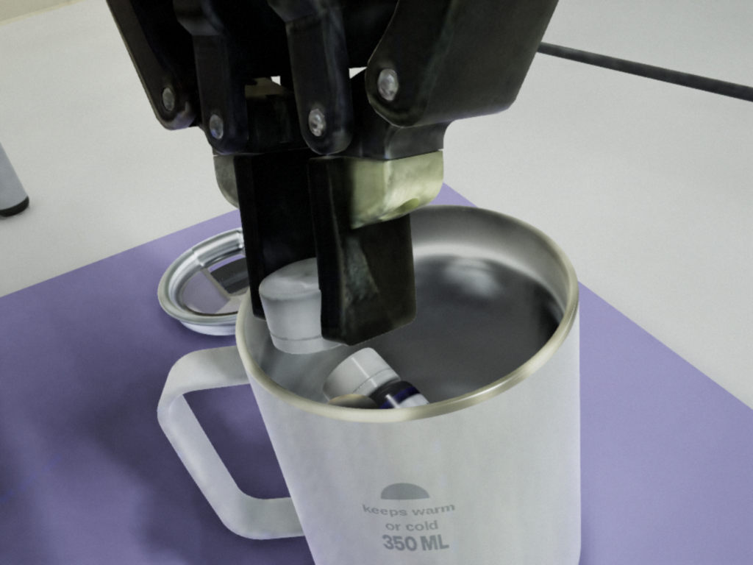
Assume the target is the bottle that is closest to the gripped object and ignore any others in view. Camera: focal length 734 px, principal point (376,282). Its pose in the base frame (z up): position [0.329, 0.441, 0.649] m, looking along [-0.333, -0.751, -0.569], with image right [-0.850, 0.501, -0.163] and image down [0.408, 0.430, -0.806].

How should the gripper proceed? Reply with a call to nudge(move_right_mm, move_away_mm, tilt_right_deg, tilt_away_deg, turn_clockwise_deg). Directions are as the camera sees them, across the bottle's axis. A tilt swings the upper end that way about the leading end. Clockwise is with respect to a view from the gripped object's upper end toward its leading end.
nudge(0.7, -1.4, 0, -12, 0)
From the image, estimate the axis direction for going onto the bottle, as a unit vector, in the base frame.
[0.00, 0.00, -1.00]
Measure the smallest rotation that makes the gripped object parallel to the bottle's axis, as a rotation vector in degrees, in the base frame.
[-12, 4, 0]
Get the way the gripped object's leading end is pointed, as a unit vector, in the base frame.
[0.06, 0.20, -0.98]
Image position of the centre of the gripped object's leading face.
(320,329)
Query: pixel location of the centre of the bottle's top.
(346,417)
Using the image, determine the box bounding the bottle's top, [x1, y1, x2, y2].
[314, 393, 379, 443]
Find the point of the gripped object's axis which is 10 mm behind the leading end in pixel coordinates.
(309,289)
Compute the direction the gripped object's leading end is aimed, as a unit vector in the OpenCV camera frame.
[0.21, 0.90, 0.38]
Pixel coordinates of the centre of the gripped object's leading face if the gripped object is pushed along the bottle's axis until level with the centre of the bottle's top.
(343,414)
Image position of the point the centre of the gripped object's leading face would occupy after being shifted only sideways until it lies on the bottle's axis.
(324,333)
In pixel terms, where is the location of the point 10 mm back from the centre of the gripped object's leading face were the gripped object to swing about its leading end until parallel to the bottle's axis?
(310,293)
